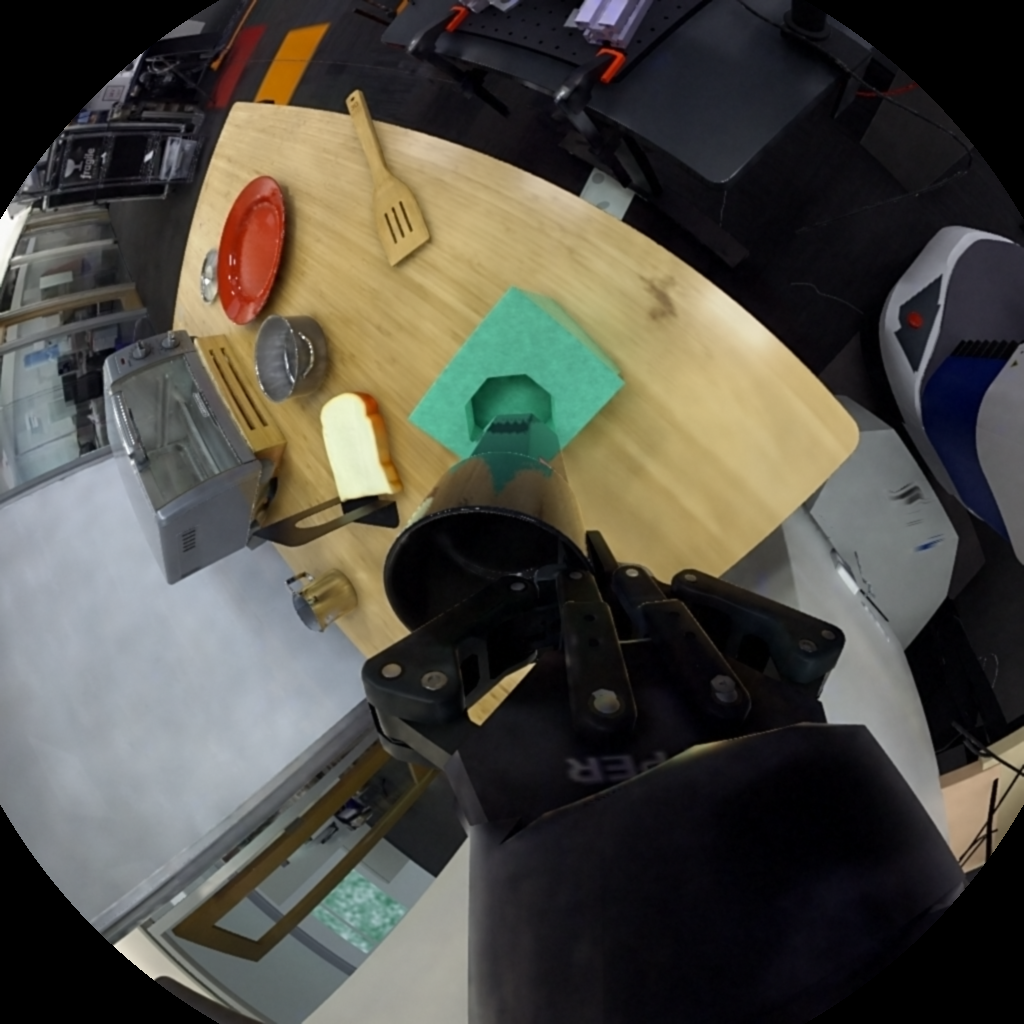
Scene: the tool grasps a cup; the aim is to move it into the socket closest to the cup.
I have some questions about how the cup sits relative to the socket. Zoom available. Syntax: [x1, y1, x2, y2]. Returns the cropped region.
[340, 240, 720, 620]
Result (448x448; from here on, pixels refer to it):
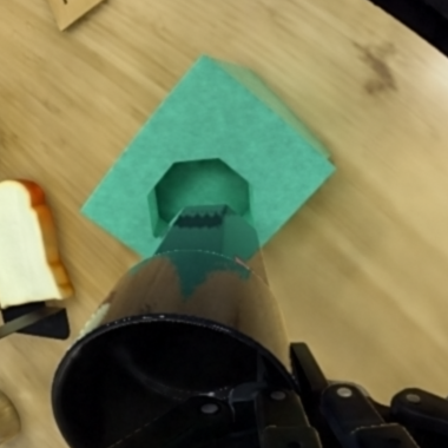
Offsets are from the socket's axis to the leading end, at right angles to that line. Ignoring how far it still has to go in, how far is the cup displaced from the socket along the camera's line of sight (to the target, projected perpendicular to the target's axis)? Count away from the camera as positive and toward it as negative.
+13.2 mm
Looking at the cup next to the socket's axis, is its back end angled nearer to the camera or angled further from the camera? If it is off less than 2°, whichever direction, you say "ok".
ok
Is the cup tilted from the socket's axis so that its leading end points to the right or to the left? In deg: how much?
5° right
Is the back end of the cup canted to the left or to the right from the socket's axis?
Left
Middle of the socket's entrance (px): [201, 210]
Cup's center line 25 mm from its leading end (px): [205, 271]
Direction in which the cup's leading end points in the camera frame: [0.09, -0.52, 0.85]
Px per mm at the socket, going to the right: 1.8
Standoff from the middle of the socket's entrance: 27.4 mm
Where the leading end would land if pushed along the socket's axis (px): [209, 232]
